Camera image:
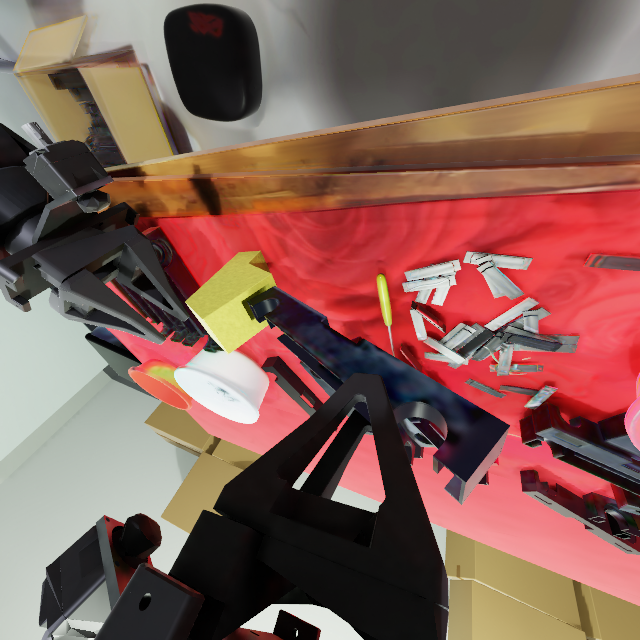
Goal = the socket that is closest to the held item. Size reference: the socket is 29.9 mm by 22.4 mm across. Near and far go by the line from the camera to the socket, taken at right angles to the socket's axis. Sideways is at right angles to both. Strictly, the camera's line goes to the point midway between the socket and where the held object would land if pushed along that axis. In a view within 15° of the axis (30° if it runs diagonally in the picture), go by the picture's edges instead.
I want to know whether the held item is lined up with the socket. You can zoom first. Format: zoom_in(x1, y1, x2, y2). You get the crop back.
zoom_in(200, 220, 360, 380)
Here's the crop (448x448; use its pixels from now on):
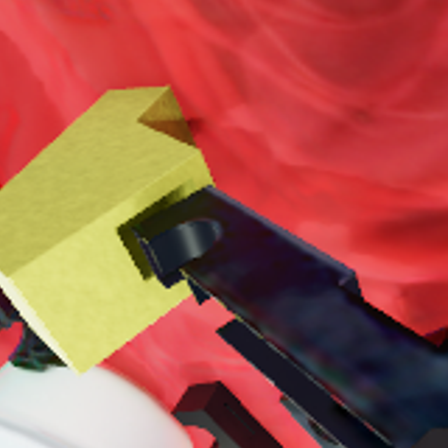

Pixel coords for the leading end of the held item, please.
[183, 232]

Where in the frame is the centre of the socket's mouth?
[168, 230]

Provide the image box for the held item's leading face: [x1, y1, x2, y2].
[130, 183, 231, 281]

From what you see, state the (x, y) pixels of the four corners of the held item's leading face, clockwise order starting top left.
[130, 228], [209, 183], [231, 236], [157, 281]

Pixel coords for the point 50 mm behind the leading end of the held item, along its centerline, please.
[262, 291]

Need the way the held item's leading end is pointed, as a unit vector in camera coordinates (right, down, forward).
[-0.58, -0.37, 0.72]

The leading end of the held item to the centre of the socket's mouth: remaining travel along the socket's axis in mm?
2.7 mm

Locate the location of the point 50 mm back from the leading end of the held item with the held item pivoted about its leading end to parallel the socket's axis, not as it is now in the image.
[274, 288]

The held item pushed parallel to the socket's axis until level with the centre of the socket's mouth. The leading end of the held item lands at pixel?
[179, 230]

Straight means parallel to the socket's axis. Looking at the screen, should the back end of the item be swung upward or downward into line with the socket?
upward

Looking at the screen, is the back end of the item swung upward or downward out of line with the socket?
downward

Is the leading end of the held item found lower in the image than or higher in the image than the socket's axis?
higher

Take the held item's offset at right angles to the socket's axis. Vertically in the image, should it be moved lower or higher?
Lower

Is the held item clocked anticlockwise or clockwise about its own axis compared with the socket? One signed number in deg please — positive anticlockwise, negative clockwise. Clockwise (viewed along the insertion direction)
-2

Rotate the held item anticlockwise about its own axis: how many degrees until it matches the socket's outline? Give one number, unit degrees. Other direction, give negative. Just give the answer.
2

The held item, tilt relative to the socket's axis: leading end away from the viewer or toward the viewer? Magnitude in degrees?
away, 4°

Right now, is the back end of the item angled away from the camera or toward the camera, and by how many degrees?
Toward the camera, 4 degrees

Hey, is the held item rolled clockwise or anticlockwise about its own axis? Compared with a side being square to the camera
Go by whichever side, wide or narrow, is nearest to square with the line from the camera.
clockwise

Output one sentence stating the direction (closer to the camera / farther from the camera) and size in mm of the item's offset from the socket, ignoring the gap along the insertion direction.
The item is 3.4 mm farther from the camera.
